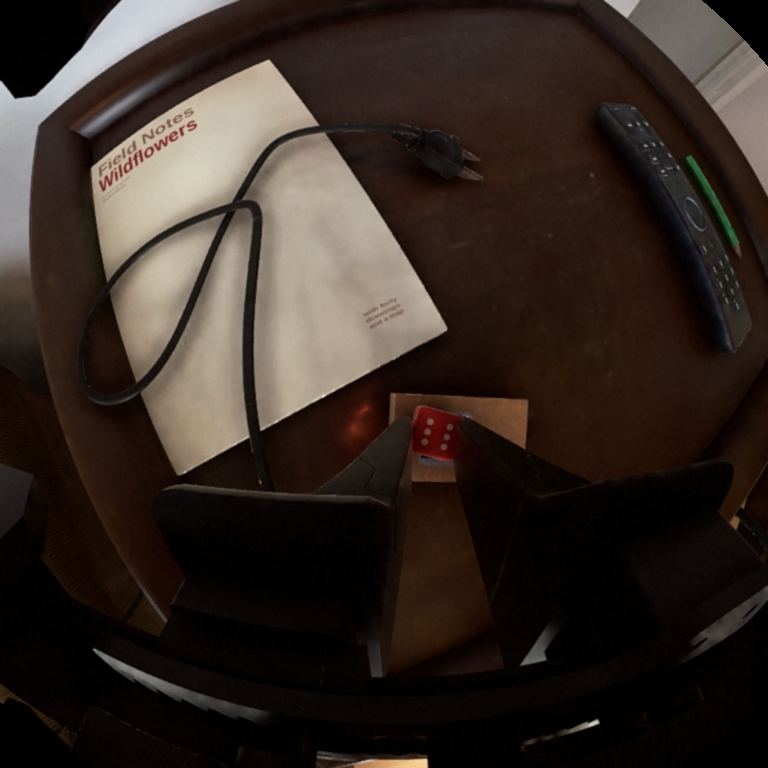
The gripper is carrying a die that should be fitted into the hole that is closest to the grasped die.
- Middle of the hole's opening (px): (445,439)
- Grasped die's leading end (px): (430,430)
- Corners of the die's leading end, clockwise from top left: (416,404), (456,415), (444,456), (404,445)
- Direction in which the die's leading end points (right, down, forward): [-0.01, 0.05, 1.00]
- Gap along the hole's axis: 1 mm
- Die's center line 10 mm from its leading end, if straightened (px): (436,434)
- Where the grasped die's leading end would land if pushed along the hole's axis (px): (429,430)
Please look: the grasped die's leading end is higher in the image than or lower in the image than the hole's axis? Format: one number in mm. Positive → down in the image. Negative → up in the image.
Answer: -3
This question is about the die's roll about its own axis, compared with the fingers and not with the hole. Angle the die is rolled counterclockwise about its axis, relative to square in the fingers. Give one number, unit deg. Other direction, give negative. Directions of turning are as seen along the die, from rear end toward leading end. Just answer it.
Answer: -17
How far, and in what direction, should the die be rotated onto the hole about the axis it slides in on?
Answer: 13 degrees counterclockwise
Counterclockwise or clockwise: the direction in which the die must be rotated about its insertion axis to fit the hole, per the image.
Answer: counterclockwise
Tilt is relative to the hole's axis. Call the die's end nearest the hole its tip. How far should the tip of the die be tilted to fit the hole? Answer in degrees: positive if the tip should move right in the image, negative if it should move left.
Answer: -3°
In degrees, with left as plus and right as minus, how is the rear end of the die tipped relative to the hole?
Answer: +3°
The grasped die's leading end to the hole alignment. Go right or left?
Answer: Right
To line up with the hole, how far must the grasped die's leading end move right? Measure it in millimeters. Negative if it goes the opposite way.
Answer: +6
